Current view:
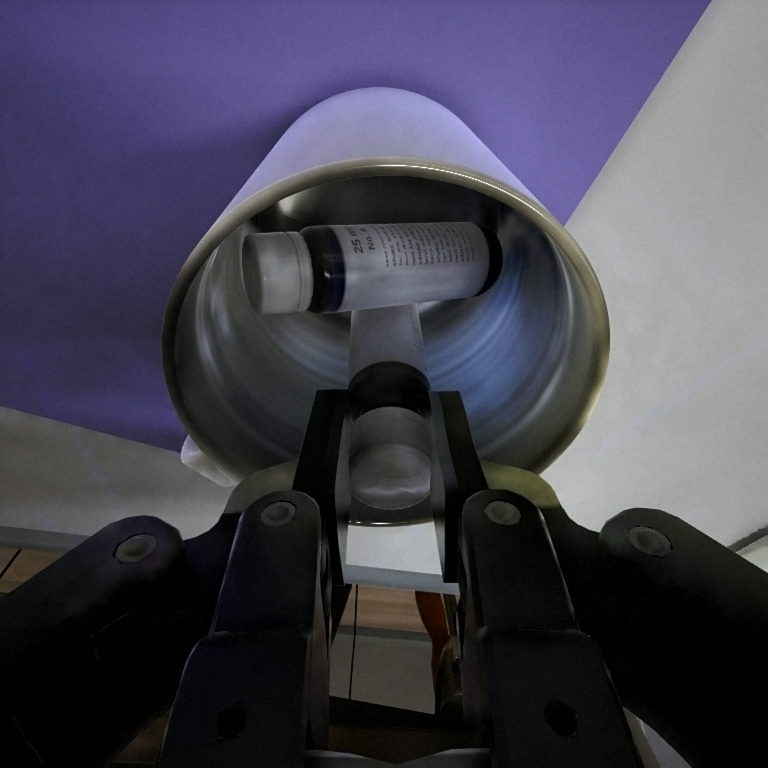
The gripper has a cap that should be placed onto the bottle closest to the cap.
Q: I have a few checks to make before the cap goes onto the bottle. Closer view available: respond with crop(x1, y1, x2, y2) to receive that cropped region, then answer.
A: crop(340, 350, 500, 510)
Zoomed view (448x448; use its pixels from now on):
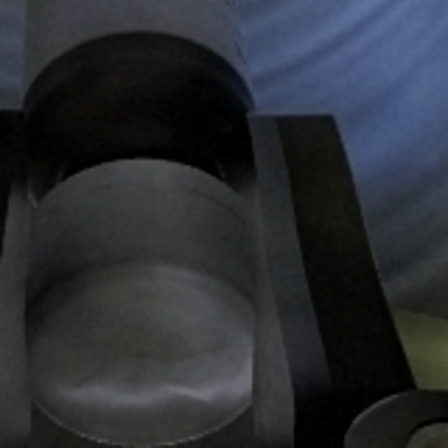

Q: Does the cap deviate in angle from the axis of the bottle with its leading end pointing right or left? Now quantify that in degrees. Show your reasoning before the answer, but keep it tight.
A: Leading end at (141, 252)
10 mm back along its center line: (142, 332)
If it were straight, that would be at (145, 336)
The difference has a component of 2.4 px left
At about 12.08 px/mm, that's 2.4 / 12.08 = 0.2 mm
Its back end leans asin(0.2 / 10) = 1° that way, so its leading end points right
Final answer: Right, 1°

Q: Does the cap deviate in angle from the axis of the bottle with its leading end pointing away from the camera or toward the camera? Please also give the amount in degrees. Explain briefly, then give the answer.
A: Leading end at (141, 252)
10 mm back along its center line: (142, 332)
If it were straight, that would be at (145, 336)
The difference has a component of 4.3 px toward the camera
At about 8.34 px/mm, that's 4.3 / 8.34 = 0.5 mm
Its back end leans asin(0.5 / 10) = 3° that way, so its leading end points away from the camera
Final answer: Away, 3°

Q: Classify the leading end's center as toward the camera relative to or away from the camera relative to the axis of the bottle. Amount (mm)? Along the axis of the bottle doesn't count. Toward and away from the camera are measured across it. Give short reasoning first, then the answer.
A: Leading end at (141, 252), bottle at (142, 223)
Gap along the axis ≈ 5.5 mm
Pushed straight on, it lands at (139, 211)
Its miss has a component of 12.4 px toward the camera
Scale that way ≈ 8.03 px/mm
Offset = 12.4 / 8.03 = 1.5 mm
Final answer: Toward, 1.5 mm

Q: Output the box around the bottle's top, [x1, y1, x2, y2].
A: [56, 156, 227, 284]

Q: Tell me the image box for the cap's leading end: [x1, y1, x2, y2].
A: [21, 156, 260, 339]

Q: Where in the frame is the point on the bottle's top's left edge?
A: (55, 227)

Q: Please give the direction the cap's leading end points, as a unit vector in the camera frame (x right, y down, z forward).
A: [0.00, -0.56, 0.83]

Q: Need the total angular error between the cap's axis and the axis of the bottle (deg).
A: 3°
